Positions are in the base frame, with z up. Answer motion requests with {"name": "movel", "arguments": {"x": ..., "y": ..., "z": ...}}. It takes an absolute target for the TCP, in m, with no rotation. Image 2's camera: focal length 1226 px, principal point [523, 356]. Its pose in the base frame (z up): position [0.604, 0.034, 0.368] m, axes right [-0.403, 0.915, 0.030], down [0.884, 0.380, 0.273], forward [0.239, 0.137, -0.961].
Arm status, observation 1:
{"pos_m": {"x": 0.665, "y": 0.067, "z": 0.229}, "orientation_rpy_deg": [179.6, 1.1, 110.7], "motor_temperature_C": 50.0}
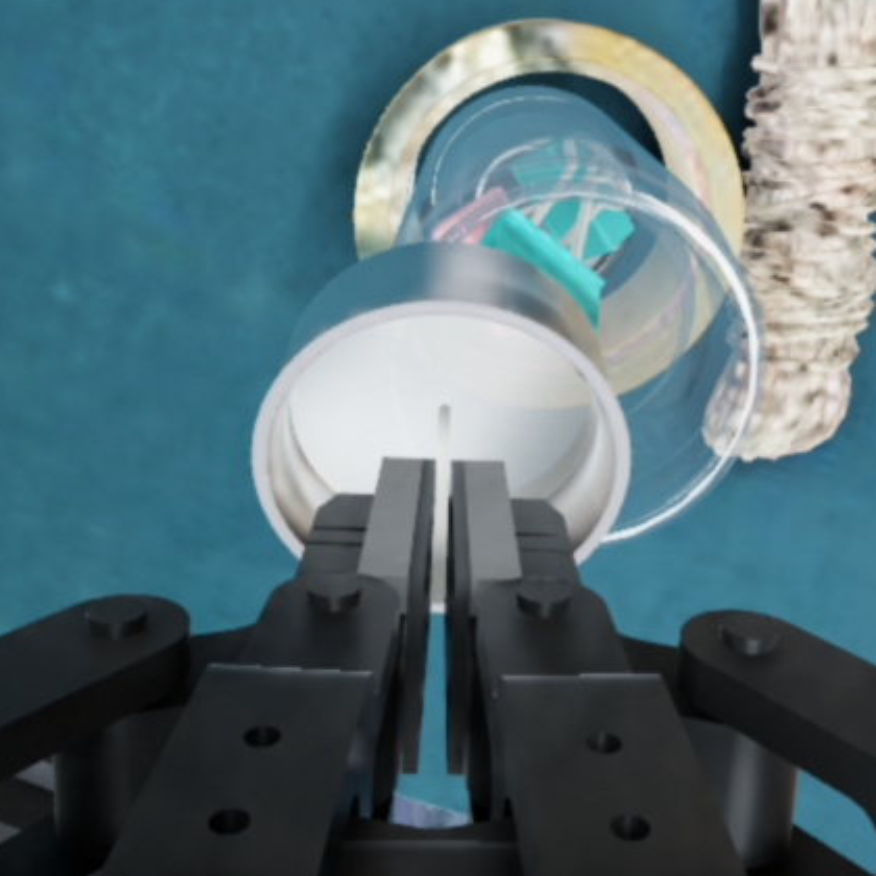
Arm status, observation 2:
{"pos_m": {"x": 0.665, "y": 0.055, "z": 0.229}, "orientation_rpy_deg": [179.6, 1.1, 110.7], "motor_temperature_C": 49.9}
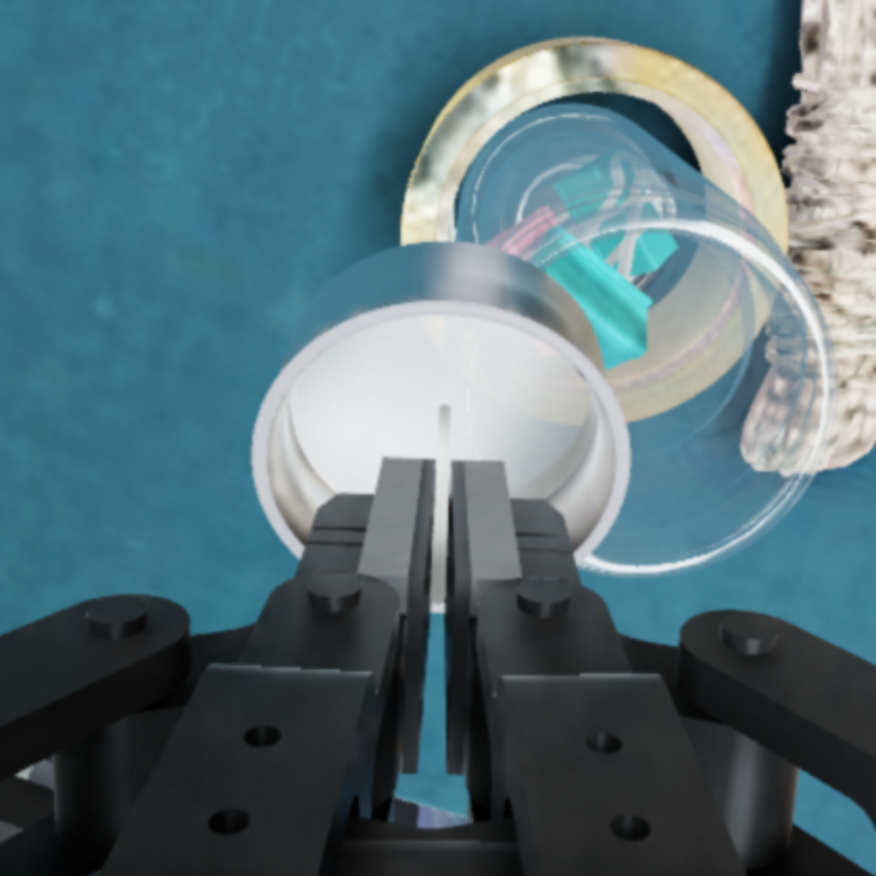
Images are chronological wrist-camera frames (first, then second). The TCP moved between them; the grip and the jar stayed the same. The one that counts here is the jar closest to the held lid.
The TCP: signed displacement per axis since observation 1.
{"x": 0.000, "y": -0.012, "z": 0.000}
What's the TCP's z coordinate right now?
0.229
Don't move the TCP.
{"name": "movel", "arguments": {"x": 0.665, "y": 0.055, "z": 0.229}}
